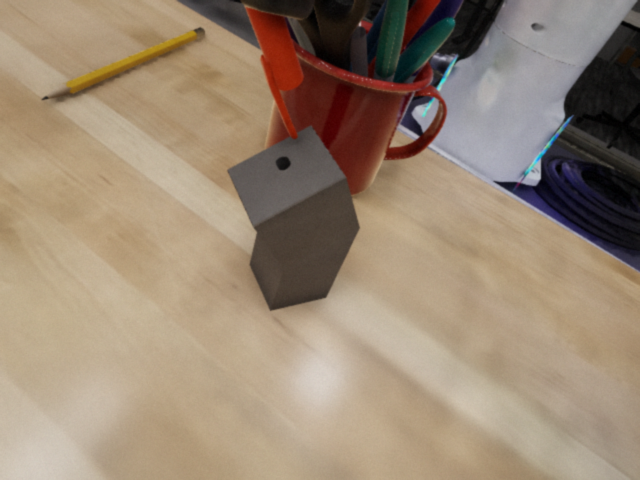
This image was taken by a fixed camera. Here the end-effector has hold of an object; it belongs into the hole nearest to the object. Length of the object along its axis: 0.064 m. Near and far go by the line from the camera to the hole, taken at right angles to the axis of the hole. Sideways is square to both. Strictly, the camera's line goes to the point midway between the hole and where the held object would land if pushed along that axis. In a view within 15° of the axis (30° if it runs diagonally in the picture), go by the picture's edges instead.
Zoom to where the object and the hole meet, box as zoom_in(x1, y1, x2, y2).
zoom_in(230, 60, 360, 190)
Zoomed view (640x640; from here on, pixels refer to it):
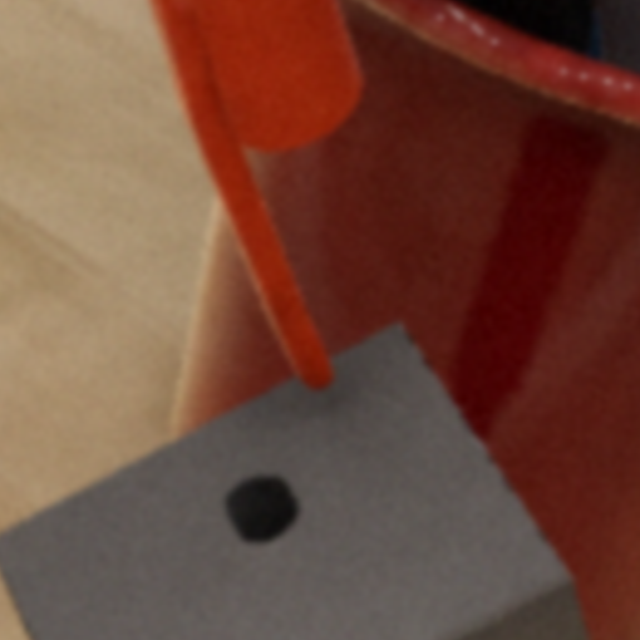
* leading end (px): (318, 380)
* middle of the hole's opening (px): (262, 507)
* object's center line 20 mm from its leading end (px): (233, 171)
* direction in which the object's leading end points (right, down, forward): [0.22, 0.47, 0.86]
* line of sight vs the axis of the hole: 42 degrees
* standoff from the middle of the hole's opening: 1.6 mm
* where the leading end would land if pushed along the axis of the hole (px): (324, 395)

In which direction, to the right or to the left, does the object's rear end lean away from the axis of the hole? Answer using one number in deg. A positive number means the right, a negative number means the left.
0

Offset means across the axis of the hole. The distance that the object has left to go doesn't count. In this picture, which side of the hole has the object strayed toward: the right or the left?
It has strayed toward the right.

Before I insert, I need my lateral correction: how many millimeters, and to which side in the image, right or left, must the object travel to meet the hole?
7.5 mm, left

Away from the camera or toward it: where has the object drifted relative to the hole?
Away from it

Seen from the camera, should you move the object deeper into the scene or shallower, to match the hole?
Shallower

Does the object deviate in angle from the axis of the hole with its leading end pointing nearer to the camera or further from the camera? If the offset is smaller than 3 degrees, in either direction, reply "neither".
neither
